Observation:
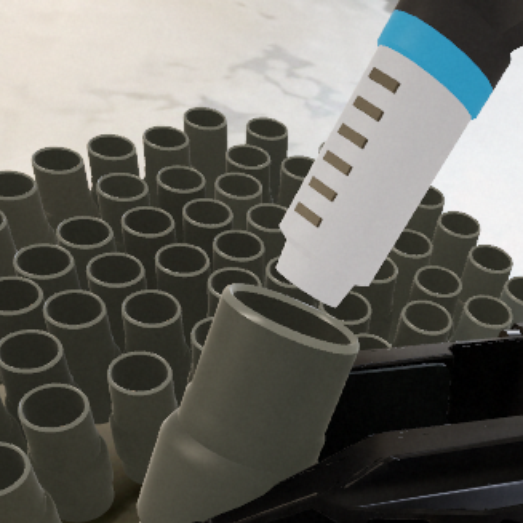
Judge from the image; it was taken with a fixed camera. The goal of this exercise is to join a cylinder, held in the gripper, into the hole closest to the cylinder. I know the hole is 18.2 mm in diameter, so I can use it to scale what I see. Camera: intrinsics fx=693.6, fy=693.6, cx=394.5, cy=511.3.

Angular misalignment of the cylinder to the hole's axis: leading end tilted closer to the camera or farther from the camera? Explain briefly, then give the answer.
If it were straight, the cylinder would be seen about 80° from end-on
It's seen about 83° from end-on
Its tail end leans 83 - 80 = 3° farther from the camera, so its leading end points closer to the camera
Answer: closer
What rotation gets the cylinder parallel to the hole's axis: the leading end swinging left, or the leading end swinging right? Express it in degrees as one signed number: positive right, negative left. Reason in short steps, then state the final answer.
Leading end at (306, 287)
30 mm back along its center line: (425, 84)
If it were straight, that would be at (390, 59)
The difference has a component of 41.4 px right
At about 8.07 px/mm, that's 41.4 / 8.07 = 5.1 mm
Its tail end leans asin(5.1 / 30) = 10° that way, so its leading end points left
Answer: 10
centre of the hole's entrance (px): (294, 314)
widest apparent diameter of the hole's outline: 131 px
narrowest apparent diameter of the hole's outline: 27 px
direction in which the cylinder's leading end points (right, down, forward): [-0.55, 0.77, 0.32]
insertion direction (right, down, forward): [-0.40, 0.82, 0.40]
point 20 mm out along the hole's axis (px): (346, 174)
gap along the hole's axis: 4.2 mm
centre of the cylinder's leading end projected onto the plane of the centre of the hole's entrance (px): (296, 315)
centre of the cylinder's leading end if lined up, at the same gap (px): (305, 286)
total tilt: 10°
